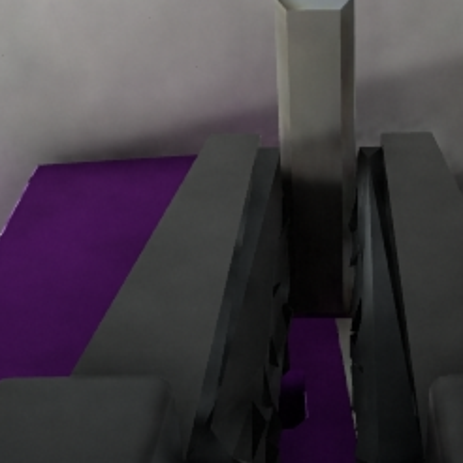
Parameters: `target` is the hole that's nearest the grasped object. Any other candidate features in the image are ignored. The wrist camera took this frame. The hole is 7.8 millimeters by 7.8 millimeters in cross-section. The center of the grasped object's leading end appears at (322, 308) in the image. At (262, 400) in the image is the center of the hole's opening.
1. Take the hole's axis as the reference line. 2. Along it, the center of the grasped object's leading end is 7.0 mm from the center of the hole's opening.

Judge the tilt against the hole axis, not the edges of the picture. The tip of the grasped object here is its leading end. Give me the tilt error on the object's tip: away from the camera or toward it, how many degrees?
Toward the camera, 10.1°

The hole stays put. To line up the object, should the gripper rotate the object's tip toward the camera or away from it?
Rotate the tip 10.1° away from the camera.

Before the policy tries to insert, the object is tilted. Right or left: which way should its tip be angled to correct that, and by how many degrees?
Right, 1.5 degrees

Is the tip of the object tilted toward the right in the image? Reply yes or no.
no

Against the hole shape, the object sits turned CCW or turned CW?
CW

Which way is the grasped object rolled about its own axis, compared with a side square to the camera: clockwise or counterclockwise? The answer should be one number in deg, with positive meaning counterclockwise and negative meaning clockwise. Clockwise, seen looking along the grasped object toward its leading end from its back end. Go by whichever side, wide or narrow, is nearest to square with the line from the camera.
-4.0

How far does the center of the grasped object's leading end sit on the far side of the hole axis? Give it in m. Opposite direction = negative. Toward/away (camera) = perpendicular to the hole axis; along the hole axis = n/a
+0.0036

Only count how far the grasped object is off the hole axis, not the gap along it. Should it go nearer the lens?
Yes
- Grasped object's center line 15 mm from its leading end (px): (318, 143)
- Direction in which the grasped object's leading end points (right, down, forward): [0.01, 0.93, 0.35]
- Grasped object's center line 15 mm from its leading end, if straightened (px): (316, 153)
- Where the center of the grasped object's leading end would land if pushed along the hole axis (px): (325, 370)
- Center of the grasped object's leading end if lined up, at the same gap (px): (256, 337)
